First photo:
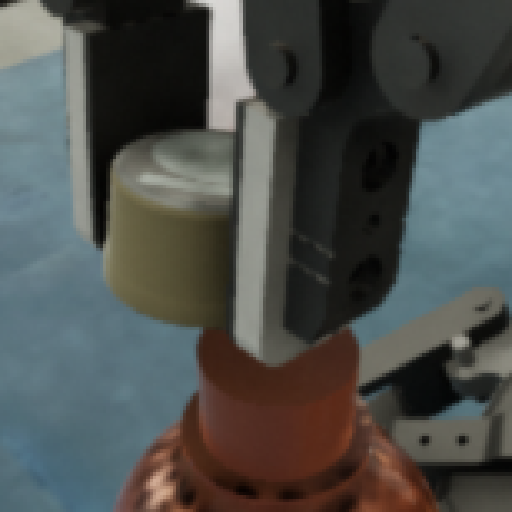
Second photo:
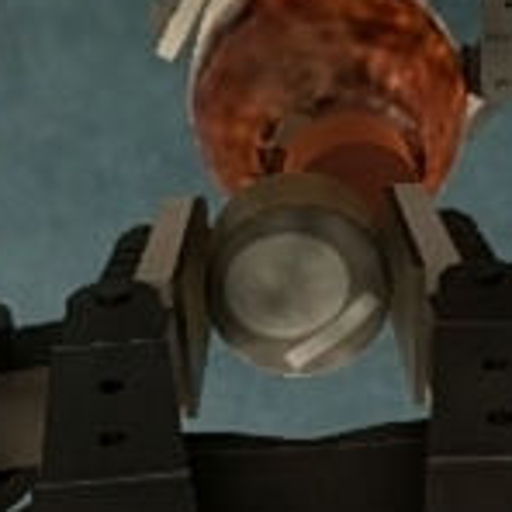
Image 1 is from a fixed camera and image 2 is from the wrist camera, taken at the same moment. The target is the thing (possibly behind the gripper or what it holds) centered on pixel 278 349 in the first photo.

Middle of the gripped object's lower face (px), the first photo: x=206, y=272
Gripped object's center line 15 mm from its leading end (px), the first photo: x=213, y=183
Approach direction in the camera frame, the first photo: [-0.09, 0.74, 0.67]
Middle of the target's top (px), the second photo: x=356, y=205
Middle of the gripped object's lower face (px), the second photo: x=296, y=256
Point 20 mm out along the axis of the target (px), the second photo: x=372, y=257
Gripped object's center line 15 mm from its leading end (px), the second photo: x=299, y=288
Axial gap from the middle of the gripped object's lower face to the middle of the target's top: 10.2 mm
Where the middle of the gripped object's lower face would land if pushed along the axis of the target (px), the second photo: x=293, y=230
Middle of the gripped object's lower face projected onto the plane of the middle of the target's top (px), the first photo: x=208, y=324

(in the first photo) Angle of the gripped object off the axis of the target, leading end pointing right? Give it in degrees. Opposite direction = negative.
-5

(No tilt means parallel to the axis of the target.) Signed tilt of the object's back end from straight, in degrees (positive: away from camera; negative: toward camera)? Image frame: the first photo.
+7°

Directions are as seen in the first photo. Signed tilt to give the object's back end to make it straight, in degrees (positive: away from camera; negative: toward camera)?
-7°

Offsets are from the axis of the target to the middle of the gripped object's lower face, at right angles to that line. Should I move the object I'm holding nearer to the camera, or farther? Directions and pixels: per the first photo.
I should move it nearer.

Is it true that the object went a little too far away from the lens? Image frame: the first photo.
Yes

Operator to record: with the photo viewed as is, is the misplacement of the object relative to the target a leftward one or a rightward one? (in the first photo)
Leftward

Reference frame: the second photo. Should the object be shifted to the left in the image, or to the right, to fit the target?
It should be shifted to the right.

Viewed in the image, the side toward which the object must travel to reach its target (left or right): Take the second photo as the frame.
Right
